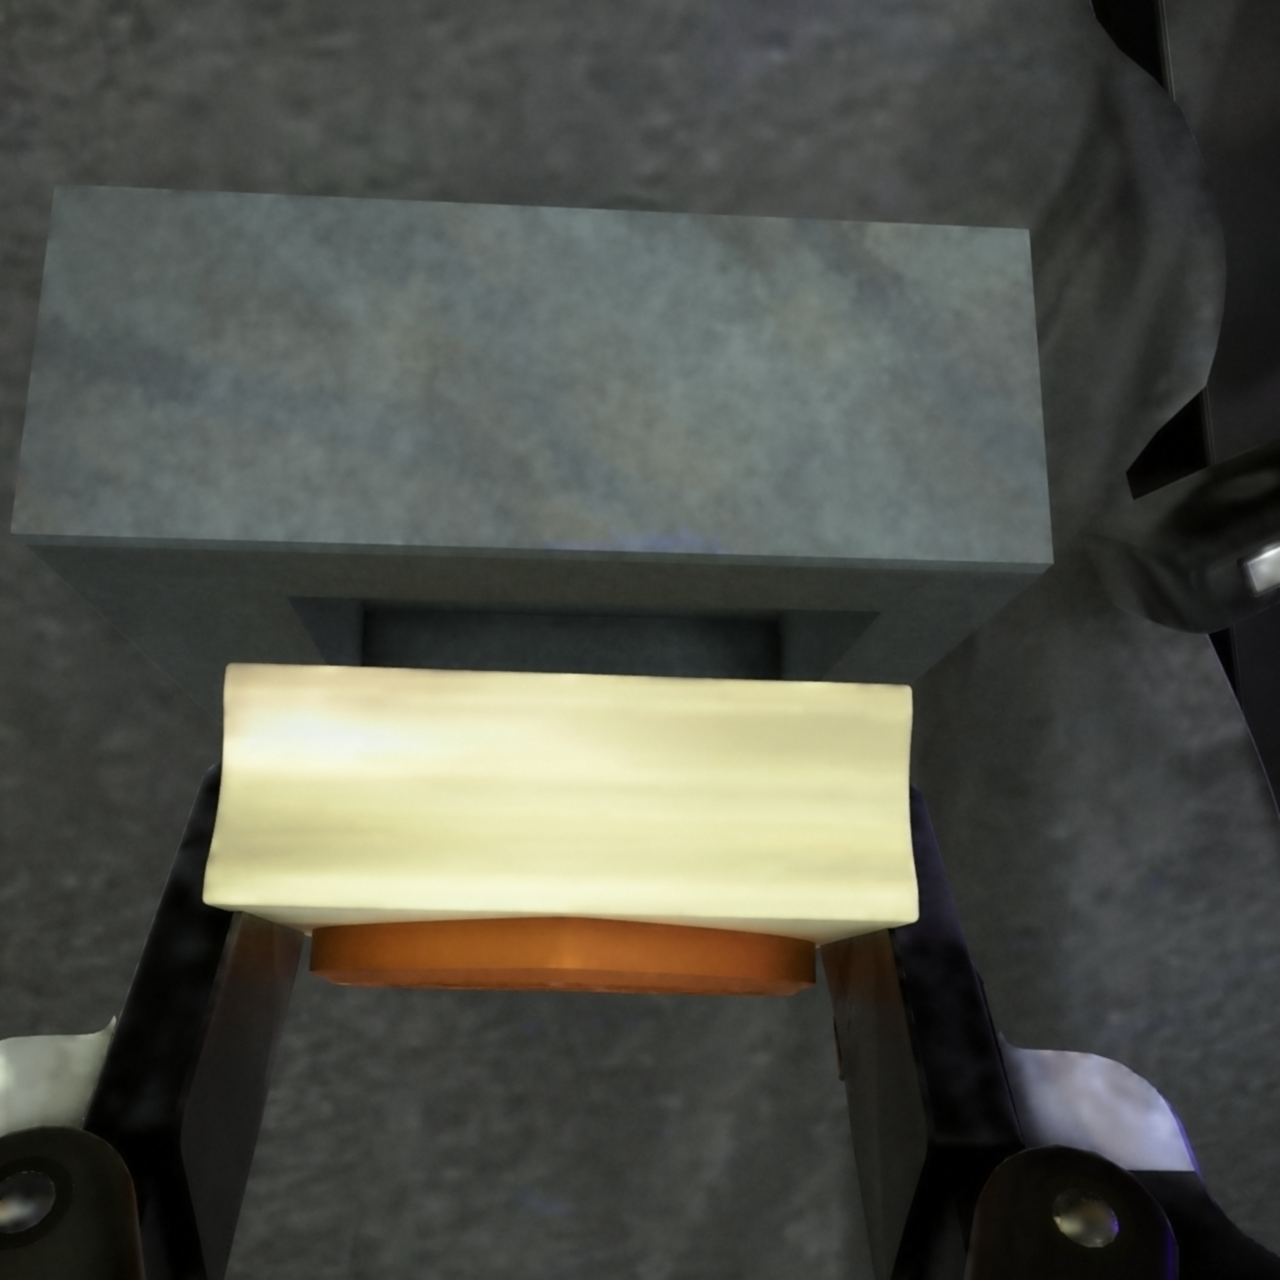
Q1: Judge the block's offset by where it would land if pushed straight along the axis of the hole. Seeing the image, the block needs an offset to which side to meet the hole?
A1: The right

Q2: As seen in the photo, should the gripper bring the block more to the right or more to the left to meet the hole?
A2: It should bring it more to the right.

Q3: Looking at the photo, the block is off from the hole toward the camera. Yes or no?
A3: Yes

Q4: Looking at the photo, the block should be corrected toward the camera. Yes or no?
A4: No
